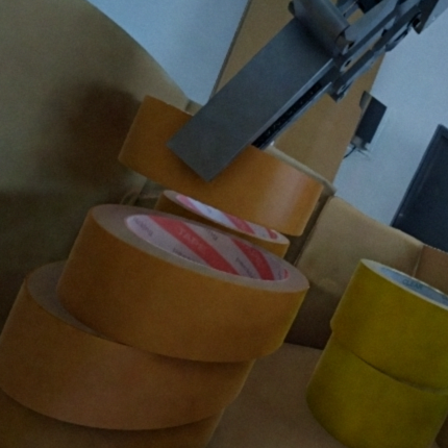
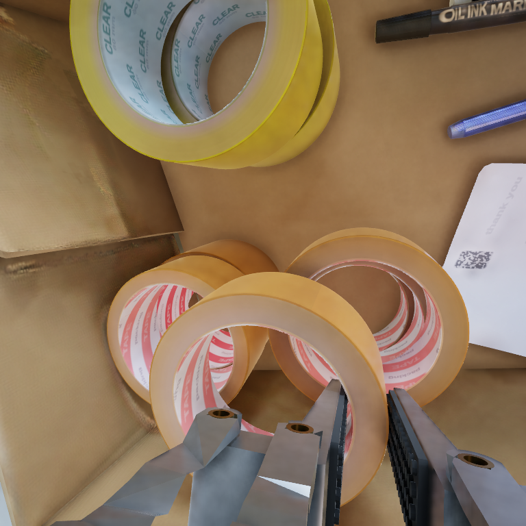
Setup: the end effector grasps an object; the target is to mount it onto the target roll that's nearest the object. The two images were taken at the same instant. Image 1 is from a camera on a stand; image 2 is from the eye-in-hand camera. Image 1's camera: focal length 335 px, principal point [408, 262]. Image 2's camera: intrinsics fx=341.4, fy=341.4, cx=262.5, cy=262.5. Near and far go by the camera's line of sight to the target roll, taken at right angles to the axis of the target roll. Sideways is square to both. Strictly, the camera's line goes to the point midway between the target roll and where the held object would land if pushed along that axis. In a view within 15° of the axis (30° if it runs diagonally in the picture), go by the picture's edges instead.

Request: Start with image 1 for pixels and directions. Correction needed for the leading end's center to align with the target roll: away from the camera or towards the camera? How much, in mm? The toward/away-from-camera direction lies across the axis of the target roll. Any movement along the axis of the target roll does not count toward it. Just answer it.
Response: Towards, 42.3 mm

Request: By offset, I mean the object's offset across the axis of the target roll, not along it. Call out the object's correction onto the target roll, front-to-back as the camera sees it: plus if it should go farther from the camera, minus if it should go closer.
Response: -42.3 mm

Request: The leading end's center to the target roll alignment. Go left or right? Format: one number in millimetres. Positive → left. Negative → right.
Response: -7.7

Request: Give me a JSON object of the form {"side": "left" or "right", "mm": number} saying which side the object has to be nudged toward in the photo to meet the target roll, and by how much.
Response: {"side": "right", "mm": 7.7}

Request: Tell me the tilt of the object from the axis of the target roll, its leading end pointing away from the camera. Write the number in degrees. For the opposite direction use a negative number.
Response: 0
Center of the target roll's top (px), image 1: [217, 247]
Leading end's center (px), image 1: [221, 200]
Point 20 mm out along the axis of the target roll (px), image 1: [233, 212]
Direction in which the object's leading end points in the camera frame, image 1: [-0.44, 0.90, 0.05]
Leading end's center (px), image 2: [277, 369]
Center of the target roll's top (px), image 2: [360, 331]
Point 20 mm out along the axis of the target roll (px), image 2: [360, 348]
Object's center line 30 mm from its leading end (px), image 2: [260, 404]
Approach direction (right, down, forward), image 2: [0.26, -0.20, 0.94]
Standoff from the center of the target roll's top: 18.8 mm
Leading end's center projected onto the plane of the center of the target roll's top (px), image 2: [284, 352]
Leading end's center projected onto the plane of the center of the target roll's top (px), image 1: [209, 227]
